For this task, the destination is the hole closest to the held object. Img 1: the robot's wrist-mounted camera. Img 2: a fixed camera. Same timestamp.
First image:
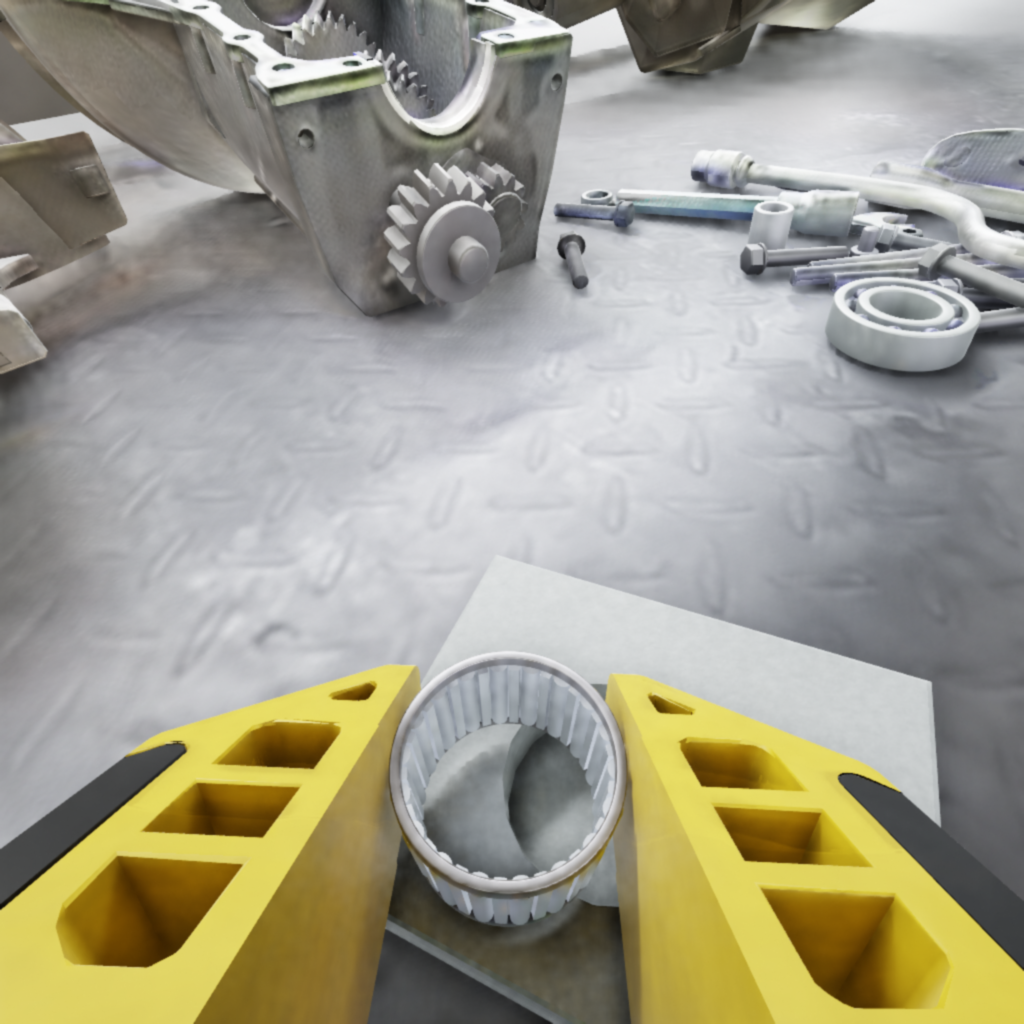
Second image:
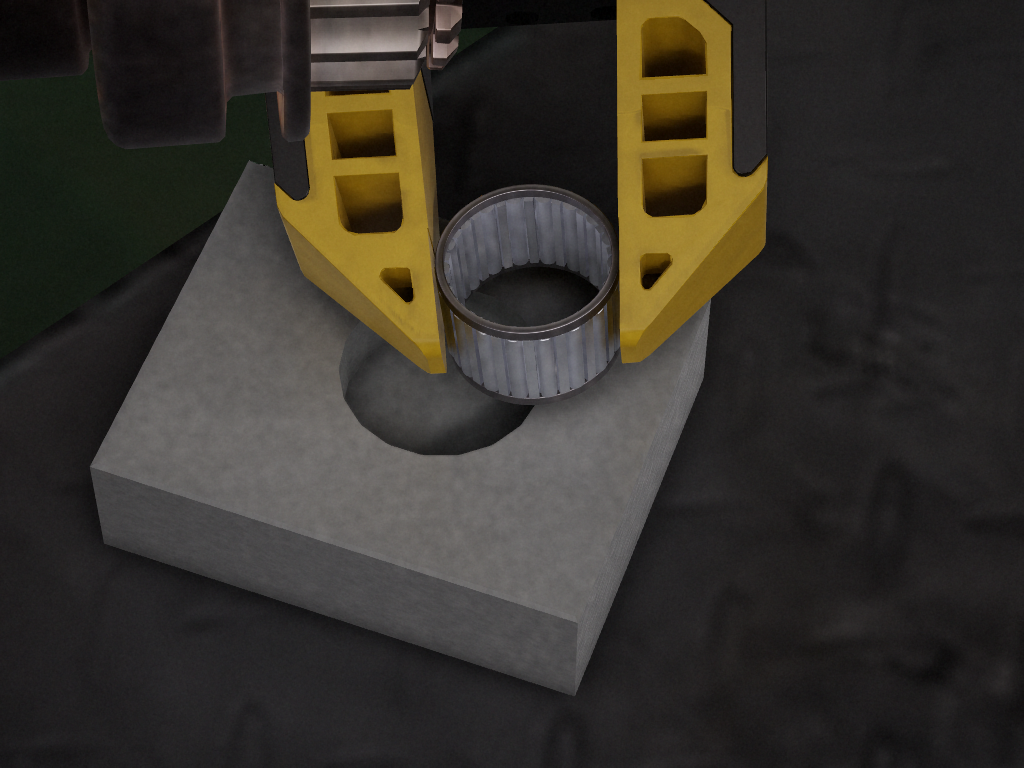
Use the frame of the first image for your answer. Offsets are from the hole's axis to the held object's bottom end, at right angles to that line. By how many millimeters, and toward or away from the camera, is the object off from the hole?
5 mm toward the camera.

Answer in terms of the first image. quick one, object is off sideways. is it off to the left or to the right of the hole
to the left

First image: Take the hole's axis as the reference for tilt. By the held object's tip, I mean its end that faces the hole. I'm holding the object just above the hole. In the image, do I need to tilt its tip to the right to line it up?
Yes
